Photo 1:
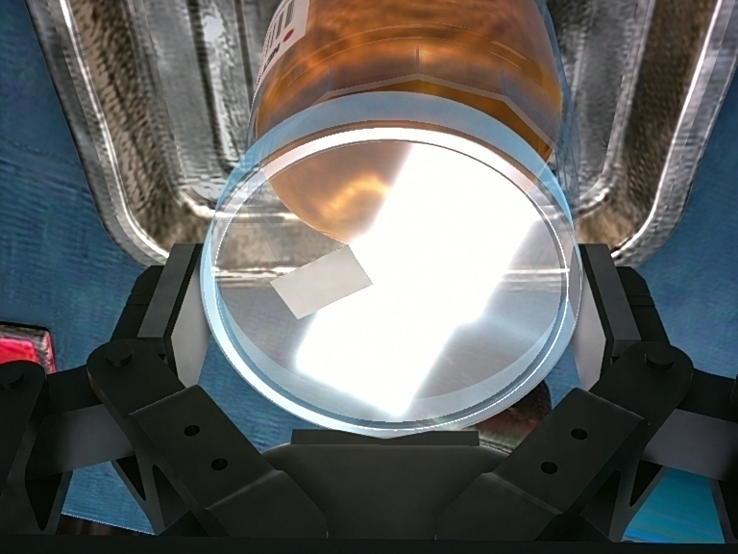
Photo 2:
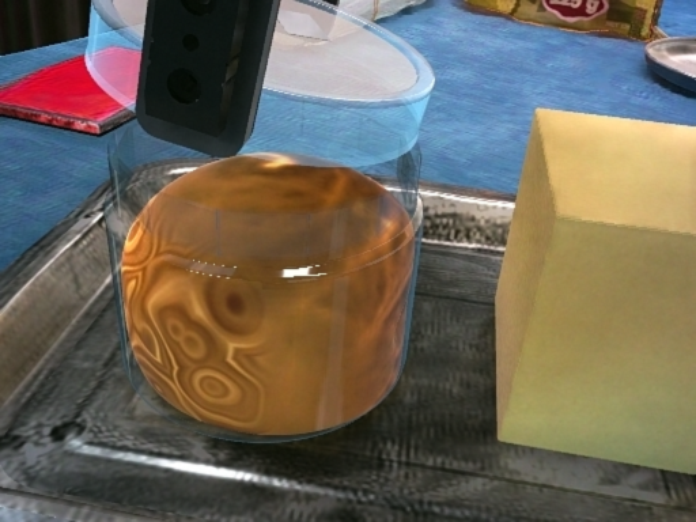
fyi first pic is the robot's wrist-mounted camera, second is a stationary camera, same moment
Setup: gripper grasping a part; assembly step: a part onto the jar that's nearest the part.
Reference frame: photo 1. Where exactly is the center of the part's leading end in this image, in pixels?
(391, 263)
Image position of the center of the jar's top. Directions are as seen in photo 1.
(410, 212)
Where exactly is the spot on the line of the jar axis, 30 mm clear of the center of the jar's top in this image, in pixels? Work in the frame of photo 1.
(411, 305)
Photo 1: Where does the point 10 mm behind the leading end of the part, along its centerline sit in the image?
(390, 287)
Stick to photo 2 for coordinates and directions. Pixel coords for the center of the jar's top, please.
(267, 145)
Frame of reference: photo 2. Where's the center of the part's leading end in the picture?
(260, 85)
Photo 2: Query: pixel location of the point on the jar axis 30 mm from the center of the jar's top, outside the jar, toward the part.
(267, 26)
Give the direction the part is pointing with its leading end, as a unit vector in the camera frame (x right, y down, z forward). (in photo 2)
[-0.27, 0.81, 0.52]
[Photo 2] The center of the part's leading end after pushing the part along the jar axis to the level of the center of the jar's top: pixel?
(260, 137)
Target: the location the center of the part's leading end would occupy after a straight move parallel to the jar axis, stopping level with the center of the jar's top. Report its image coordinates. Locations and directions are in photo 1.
(391, 222)
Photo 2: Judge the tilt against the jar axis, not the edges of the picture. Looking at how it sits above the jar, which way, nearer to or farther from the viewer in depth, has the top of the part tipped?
Toward the viewer
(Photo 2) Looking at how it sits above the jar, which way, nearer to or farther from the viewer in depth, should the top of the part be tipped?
Away from the viewer
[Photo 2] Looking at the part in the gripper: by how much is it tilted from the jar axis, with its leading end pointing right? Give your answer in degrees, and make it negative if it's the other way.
-12
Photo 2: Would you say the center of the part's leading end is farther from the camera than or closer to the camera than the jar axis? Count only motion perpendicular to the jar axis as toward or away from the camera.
Farther
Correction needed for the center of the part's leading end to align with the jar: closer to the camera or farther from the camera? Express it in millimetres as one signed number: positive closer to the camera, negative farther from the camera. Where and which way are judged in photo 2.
5
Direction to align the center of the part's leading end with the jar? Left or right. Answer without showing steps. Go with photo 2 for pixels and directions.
Right
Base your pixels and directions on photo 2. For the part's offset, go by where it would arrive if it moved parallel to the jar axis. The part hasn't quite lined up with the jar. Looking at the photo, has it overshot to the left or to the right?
It has overshot to the left.
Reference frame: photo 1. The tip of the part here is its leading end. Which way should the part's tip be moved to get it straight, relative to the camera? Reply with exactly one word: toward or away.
toward
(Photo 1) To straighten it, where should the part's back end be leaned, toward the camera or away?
It should be leaned away from the camera.
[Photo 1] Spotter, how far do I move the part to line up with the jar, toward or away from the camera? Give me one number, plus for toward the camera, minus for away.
+3 mm
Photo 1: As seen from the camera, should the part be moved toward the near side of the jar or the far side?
near
